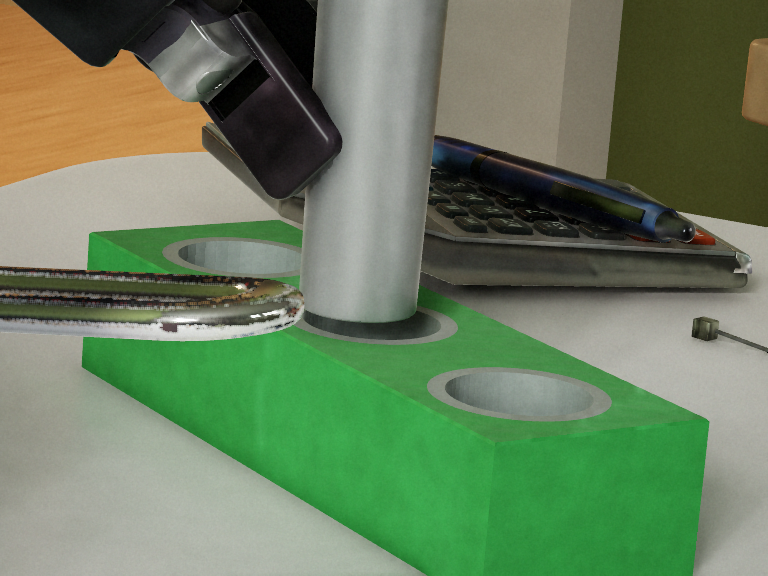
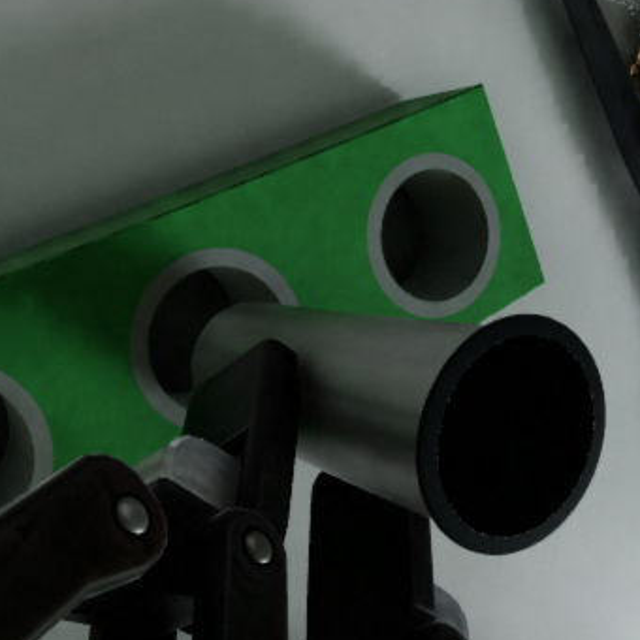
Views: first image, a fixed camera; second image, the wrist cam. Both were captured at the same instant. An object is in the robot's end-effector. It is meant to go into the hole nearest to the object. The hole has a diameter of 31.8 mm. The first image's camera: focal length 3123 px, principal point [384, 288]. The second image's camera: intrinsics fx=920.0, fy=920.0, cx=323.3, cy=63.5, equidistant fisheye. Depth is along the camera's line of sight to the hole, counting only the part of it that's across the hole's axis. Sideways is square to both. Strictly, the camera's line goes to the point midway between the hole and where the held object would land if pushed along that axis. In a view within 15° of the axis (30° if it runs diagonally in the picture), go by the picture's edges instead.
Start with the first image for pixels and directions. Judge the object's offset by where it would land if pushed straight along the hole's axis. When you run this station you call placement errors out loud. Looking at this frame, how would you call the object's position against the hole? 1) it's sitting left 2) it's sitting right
1
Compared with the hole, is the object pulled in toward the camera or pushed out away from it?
Pulled in
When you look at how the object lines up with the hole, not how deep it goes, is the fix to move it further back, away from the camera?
Yes
